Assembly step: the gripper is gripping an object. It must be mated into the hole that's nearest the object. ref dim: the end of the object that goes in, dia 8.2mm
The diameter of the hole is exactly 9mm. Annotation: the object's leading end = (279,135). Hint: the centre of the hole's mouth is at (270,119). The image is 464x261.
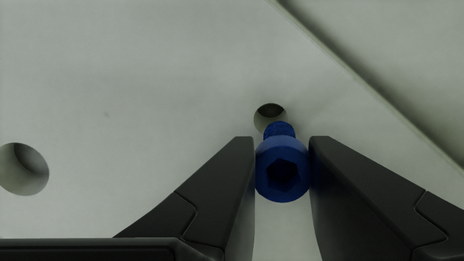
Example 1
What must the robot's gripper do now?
Swing the object's back end 5° away from the camera, pivoting on its leading end. Shift the object 2.0 mm left and 3.5 mm toward the camera. Then push it straight in.
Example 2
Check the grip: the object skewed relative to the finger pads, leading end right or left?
Right
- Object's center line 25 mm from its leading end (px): (281,169)
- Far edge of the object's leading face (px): (280,150)
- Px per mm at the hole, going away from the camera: 3.5
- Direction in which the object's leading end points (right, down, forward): [0.07, -0.29, 0.96]
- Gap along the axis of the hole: 2.8 mm
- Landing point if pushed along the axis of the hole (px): (278,131)
